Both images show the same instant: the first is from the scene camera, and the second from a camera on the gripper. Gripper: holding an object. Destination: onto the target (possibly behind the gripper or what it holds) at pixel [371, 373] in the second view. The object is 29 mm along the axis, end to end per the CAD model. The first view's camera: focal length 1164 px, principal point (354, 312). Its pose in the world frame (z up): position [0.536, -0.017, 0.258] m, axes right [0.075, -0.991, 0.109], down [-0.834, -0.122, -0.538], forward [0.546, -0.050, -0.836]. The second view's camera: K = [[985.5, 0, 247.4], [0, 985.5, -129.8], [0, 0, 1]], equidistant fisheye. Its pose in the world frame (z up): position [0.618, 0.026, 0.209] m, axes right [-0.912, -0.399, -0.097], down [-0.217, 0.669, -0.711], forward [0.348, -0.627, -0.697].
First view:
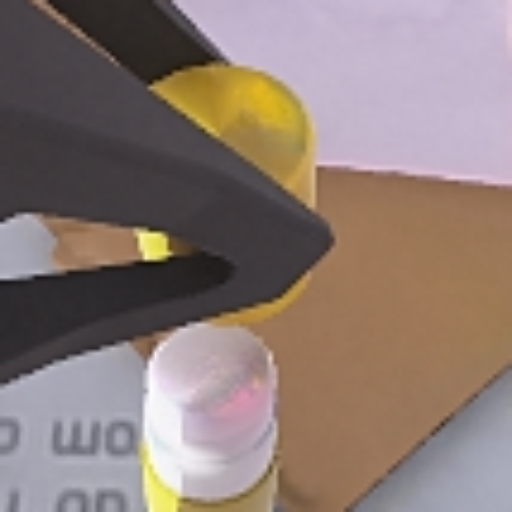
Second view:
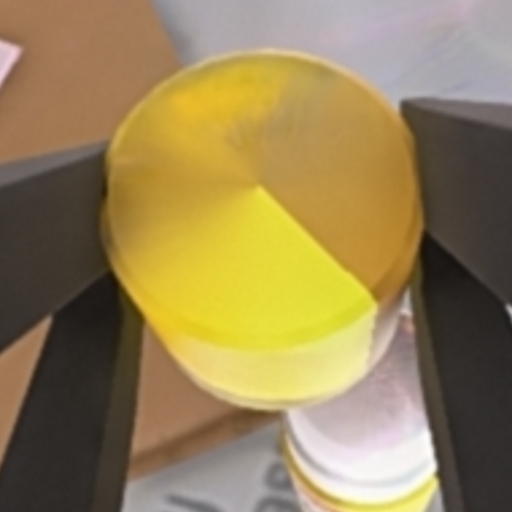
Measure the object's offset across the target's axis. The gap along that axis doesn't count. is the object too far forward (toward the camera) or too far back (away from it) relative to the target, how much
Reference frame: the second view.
too far back, 5.8 mm
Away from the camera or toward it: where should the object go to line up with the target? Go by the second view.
Toward it
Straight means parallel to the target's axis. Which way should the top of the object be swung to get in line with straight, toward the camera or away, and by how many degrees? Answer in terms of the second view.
Away from the camera, 5.1°
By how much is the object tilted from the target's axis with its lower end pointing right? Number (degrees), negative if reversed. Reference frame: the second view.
-1.2
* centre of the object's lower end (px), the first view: (230, 252)
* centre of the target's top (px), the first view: (212, 362)
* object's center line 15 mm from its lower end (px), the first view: (223, 195)
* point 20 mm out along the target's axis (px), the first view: (213, 292)
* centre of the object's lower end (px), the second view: (276, 289)
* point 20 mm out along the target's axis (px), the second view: (373, 317)
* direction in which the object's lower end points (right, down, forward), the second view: [0.07, 0.65, 0.76]
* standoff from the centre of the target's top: 15.1 mm
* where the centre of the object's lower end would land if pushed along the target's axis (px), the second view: (286, 335)
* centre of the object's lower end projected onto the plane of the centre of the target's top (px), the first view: (228, 306)
